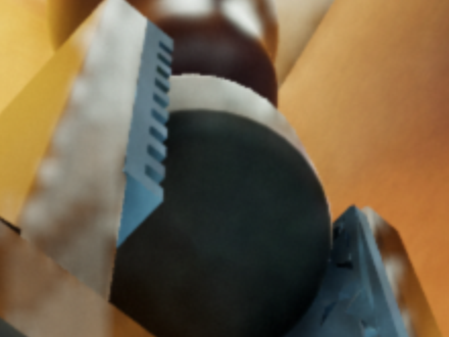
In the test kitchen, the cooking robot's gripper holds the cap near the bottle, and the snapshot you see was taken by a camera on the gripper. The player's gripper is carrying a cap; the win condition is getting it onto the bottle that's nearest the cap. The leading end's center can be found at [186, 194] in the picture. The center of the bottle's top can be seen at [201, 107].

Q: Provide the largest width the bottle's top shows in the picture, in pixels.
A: 140
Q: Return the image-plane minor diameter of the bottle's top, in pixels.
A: 131
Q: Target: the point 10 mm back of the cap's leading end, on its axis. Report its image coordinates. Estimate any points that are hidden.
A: [191, 229]
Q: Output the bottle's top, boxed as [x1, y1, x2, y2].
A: [132, 39, 269, 173]
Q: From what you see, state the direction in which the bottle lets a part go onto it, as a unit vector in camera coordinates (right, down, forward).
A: [-0.18, -0.18, 0.97]
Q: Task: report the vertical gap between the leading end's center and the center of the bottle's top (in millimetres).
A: 27.0
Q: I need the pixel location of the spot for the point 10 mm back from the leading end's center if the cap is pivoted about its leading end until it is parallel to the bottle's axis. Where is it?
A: [196, 227]
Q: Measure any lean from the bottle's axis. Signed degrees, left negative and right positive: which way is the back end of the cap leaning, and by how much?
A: -3°
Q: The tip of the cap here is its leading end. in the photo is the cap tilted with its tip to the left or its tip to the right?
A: right
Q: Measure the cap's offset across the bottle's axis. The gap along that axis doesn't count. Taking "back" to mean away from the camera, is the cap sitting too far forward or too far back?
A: too far back
